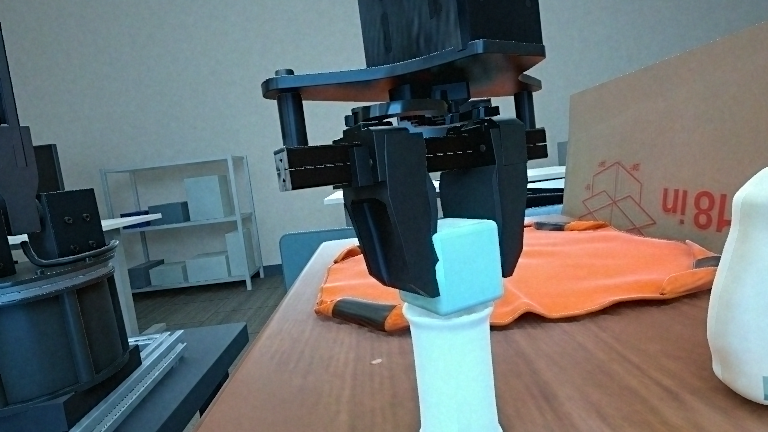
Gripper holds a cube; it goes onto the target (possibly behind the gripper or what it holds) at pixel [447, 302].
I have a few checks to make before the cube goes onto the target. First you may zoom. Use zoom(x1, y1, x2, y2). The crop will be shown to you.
zoom(380, 210, 550, 380)
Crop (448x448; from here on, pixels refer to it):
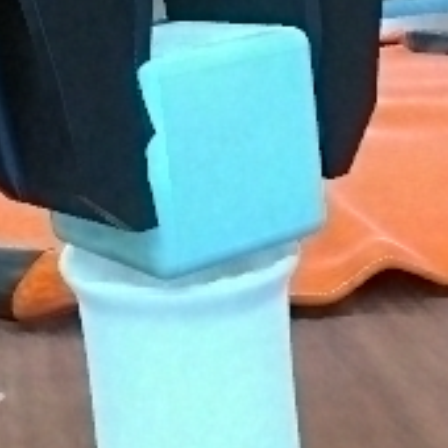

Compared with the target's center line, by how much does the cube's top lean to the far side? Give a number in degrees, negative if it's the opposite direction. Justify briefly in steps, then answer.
If it were straight, the cube would be seen about 72° from end-on
It's seen about 73° from end-on
Its top leans 73 - 72 = 1° to the far side, so its lower end points to the near side
=> +1

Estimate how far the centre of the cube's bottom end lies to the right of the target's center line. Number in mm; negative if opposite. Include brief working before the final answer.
Lower end at (185, 238), target at (176, 244)
Gap along the axis ≈ 1.2 mm
Pushed straight on, it lands at (186, 247)
Its miss has a component of 9.7 px right
Scale that way ≈ 8.2 px/mm
Offset = 9.7 / 8.2 = 1.2 mm
=> +1.2

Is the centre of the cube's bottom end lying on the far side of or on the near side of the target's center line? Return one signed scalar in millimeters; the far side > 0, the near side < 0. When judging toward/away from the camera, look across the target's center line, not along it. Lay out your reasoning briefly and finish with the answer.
Lower end at (185, 238), target at (176, 244)
Gap along the axis ≈ 1.2 mm
Pushed straight on, it lands at (186, 247)
Its miss has a component of 3.8 px to the near side
Scale that way ≈ 2.64 px/mm
Offset = 3.8 / 2.64 = 1.4 mm
=> -1.4

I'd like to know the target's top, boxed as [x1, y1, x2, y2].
[58, 208, 300, 288]

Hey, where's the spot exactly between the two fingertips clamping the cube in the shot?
(177, 203)

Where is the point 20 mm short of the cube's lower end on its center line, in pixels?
(168, 77)

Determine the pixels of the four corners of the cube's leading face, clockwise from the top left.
(47, 242), (203, 198), (334, 234), (163, 289)

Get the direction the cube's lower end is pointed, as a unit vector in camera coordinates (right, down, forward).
[0.12, 0.99, 0.10]

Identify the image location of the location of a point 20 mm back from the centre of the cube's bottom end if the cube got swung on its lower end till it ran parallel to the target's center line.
(169, 77)
